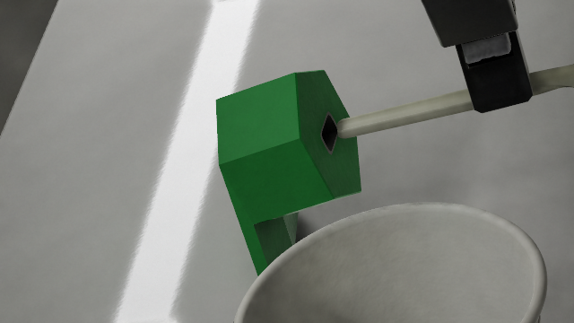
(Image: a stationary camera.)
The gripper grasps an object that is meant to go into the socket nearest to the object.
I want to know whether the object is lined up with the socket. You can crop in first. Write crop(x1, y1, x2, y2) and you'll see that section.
crop(300, 20, 460, 180)
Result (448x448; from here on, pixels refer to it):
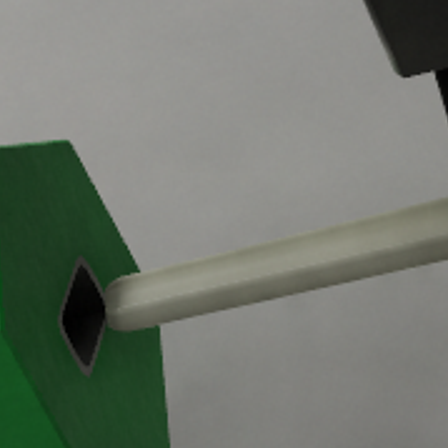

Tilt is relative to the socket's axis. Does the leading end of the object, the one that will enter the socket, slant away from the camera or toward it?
toward

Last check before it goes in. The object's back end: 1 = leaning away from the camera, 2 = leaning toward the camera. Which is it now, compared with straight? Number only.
1

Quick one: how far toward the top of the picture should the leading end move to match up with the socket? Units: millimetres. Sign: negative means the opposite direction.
0.0
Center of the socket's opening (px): [84, 315]
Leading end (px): [107, 308]
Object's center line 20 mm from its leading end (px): [252, 273]
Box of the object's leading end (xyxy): [103, 282, 110, 333]
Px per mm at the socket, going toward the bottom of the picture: 7.5
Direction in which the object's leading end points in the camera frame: [-0.96, 0.23, 0.16]
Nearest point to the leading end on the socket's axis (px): [111, 306]
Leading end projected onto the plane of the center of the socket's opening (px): [79, 317]
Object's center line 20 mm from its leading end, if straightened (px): [241, 264]
